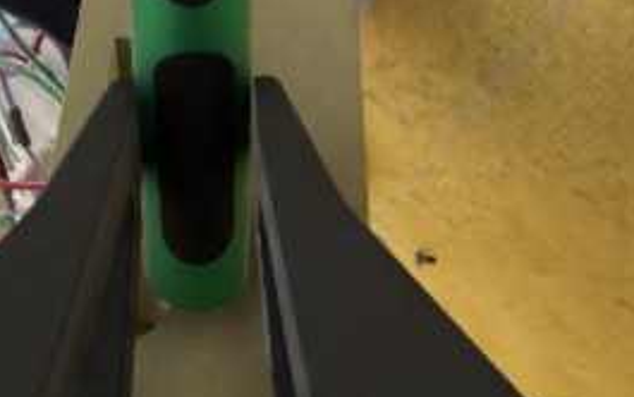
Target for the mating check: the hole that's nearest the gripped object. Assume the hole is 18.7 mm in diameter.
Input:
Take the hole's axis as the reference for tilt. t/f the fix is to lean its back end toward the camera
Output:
true
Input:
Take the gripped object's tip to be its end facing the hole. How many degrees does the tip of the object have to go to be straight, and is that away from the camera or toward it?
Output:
12°, away from the camera
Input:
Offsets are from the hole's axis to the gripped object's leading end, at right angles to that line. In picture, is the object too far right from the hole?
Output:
Yes
